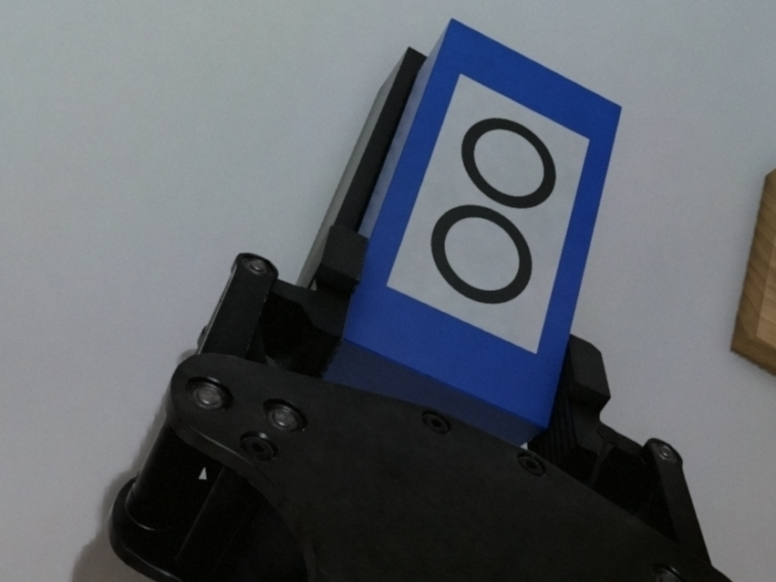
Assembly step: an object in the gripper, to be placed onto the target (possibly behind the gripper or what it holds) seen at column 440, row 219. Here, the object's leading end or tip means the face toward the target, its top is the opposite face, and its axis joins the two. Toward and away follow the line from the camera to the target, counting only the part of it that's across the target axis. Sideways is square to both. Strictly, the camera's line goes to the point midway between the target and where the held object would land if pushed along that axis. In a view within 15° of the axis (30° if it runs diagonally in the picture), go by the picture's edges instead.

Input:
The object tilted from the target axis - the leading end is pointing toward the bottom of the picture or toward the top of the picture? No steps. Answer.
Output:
down
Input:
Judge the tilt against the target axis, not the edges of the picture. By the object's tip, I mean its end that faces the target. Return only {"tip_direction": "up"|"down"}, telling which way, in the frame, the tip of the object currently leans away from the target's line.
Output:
{"tip_direction": "down"}
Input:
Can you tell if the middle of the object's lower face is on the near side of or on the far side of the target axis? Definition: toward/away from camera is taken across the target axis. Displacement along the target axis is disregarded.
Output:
near side
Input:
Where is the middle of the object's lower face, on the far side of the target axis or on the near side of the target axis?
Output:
near side
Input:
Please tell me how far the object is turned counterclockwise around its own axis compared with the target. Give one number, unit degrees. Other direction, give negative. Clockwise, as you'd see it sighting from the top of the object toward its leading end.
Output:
0
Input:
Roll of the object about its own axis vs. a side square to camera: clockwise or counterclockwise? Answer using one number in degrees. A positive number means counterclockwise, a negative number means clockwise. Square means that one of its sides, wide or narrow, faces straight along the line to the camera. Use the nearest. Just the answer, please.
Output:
19
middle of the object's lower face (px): [457, 251]
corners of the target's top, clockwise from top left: [406, 42], [560, 129], [478, 421], [290, 333]
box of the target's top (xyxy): [290, 42, 560, 421]
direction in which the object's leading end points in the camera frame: [-0.37, 0.40, 0.84]
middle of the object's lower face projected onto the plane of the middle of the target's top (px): [443, 264]
